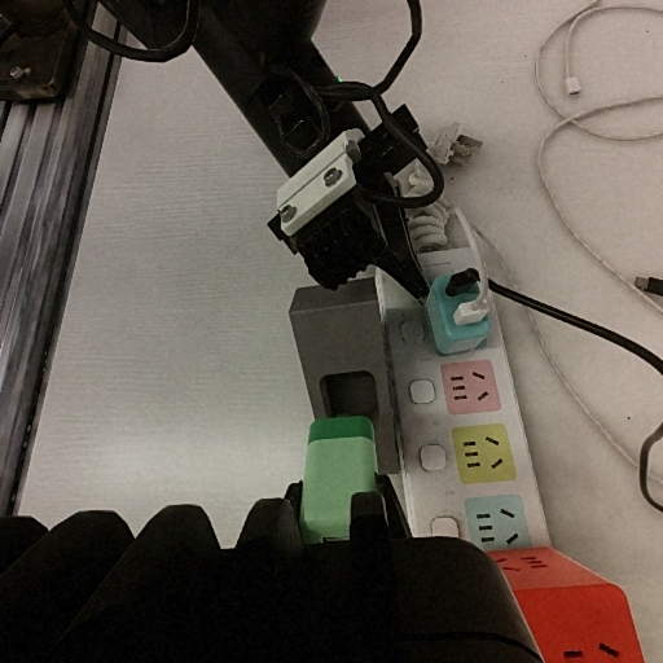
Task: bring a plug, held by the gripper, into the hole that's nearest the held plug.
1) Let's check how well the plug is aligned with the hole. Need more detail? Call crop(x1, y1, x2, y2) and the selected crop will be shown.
crop(200, 260, 540, 600)
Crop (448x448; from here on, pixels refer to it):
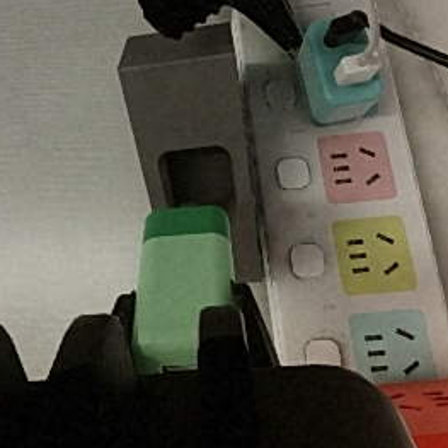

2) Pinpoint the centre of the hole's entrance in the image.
[199, 192]

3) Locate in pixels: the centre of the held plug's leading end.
[190, 217]

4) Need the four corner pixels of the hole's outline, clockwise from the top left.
[154, 152], [229, 144], [240, 228], [173, 235]

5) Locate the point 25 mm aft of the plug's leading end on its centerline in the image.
[191, 274]

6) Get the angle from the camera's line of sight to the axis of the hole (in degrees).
39 degrees

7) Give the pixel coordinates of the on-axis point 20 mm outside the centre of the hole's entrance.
[199, 226]

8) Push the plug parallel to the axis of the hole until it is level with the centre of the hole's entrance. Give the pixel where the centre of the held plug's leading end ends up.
[191, 167]

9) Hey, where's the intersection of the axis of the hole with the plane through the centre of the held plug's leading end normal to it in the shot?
[200, 243]

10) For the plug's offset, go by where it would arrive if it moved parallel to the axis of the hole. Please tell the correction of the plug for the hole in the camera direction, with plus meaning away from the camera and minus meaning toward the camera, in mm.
+12.5 mm

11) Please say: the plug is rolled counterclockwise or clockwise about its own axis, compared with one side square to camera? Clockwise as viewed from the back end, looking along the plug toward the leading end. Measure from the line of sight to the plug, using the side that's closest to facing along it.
Counterclockwise

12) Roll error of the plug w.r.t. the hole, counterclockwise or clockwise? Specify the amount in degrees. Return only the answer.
Clockwise, 3 degrees

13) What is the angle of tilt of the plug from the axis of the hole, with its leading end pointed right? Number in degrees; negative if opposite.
-1

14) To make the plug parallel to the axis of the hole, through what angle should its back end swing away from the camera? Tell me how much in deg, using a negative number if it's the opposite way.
0

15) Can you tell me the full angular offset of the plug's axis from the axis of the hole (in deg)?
1 degree
